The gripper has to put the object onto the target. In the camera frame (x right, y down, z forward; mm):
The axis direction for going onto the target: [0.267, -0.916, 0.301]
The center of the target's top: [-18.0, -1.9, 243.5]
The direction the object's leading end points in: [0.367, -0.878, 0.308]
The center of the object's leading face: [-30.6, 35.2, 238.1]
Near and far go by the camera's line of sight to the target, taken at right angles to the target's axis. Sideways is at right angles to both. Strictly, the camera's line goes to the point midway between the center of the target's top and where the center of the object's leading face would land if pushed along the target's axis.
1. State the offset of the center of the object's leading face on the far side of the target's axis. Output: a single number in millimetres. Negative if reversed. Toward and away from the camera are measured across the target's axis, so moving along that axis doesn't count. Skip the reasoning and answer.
+6.7

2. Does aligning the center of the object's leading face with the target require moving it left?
No

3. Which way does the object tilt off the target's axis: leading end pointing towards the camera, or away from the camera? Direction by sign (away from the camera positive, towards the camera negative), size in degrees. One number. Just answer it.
0

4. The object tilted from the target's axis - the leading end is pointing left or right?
Right
